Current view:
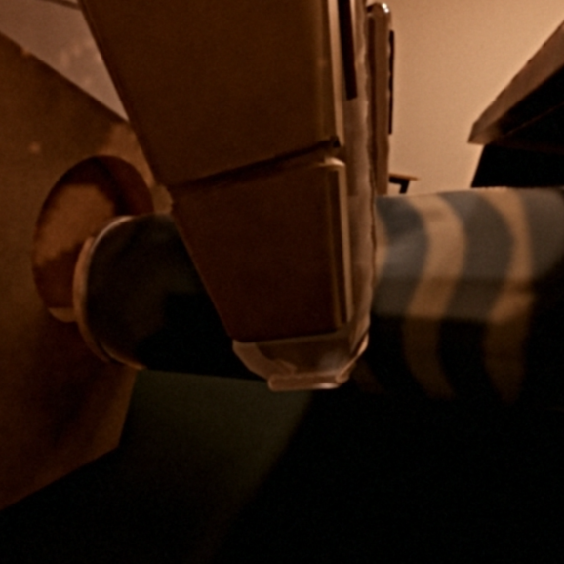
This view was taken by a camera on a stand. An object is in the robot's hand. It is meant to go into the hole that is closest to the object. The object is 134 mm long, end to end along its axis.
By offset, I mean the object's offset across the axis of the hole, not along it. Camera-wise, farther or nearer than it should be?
Farther
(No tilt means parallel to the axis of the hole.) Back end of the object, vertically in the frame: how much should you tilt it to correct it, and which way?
14°, down
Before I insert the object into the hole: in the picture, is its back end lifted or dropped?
Lifted
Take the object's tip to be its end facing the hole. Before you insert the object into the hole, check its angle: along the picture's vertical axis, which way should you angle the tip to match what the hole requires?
Up
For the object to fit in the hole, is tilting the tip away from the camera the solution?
No
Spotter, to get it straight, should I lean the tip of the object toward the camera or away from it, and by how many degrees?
Toward the camera, 5°
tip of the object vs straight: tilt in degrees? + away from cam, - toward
+5°
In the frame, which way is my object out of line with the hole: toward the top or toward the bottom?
bottom
